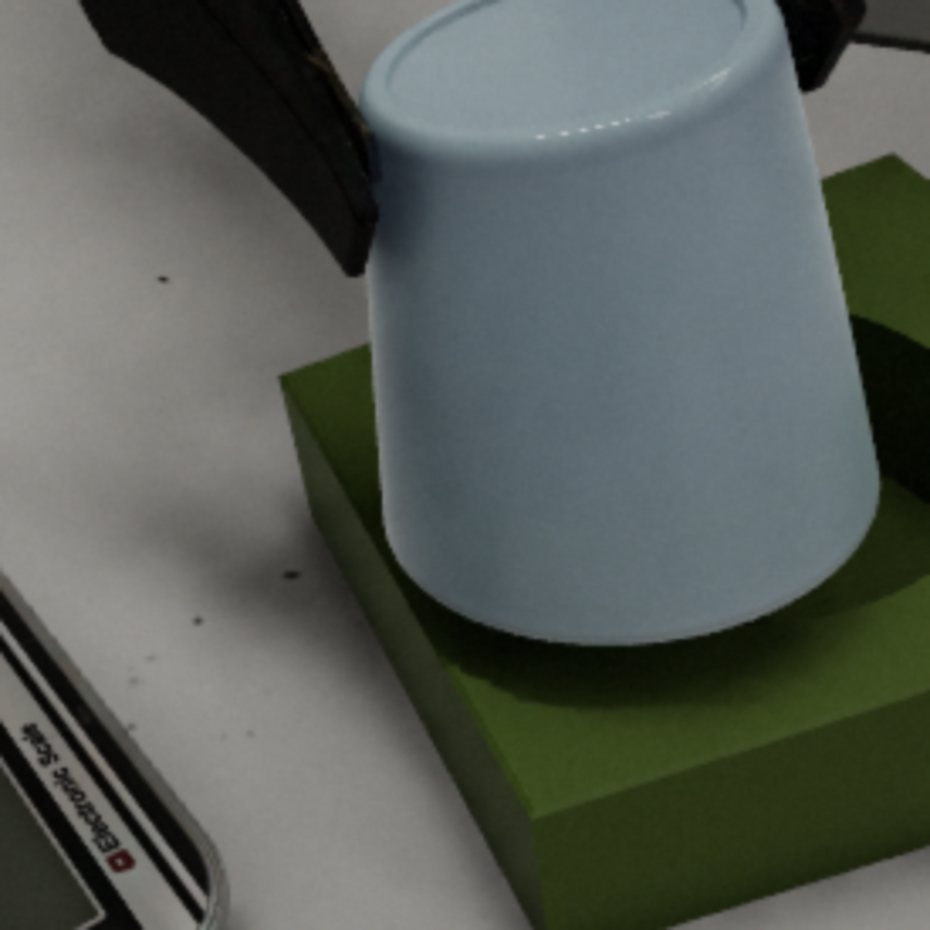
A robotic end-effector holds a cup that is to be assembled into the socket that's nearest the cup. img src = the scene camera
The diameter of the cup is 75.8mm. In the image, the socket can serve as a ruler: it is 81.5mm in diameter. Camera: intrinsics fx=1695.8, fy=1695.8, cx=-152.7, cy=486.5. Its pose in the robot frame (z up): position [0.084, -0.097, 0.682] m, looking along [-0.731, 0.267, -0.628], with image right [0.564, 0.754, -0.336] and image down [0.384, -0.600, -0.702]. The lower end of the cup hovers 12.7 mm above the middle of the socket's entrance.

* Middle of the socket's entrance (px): (722,448)
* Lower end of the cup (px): (616,489)
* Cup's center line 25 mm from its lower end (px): (600,367)
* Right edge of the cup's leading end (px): (881,471)
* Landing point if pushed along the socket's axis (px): (620,541)
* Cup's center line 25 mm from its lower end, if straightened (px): (608,377)
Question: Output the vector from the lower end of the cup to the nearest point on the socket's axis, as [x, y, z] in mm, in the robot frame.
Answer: [0.8, 27.2, 0.0]
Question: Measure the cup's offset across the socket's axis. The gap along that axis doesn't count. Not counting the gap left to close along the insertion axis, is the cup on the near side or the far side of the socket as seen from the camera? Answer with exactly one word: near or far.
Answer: near
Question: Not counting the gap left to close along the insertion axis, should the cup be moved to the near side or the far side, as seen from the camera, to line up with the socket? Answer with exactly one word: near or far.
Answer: far
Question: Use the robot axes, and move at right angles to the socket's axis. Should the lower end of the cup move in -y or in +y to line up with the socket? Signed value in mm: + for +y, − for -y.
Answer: 27.2
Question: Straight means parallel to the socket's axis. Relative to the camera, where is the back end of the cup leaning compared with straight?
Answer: Away from the camera
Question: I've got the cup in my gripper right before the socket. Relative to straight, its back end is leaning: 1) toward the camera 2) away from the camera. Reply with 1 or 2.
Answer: 2
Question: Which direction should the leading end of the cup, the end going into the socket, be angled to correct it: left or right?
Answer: left
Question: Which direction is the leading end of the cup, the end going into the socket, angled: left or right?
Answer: right
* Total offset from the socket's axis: 27.2 mm
